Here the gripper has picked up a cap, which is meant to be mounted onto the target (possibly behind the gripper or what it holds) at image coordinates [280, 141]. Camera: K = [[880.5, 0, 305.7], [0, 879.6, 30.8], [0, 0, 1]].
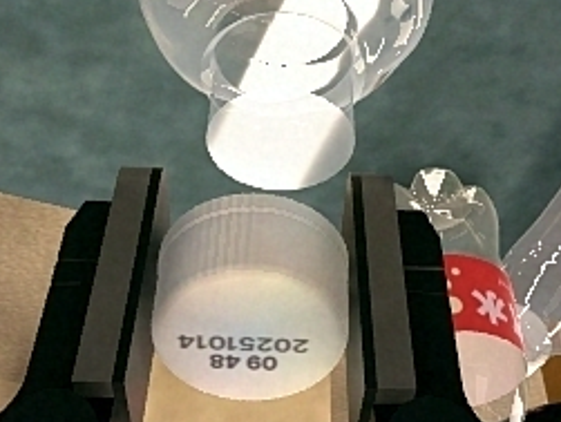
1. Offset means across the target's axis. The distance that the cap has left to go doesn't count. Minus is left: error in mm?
-3.3 mm
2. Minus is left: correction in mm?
3.3 mm
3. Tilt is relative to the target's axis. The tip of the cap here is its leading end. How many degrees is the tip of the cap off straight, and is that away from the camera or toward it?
9°, away from the camera
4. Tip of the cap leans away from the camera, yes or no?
Yes
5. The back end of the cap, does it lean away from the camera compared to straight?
No
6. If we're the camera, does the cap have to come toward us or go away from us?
toward us
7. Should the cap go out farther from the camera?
No
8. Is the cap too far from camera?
Yes
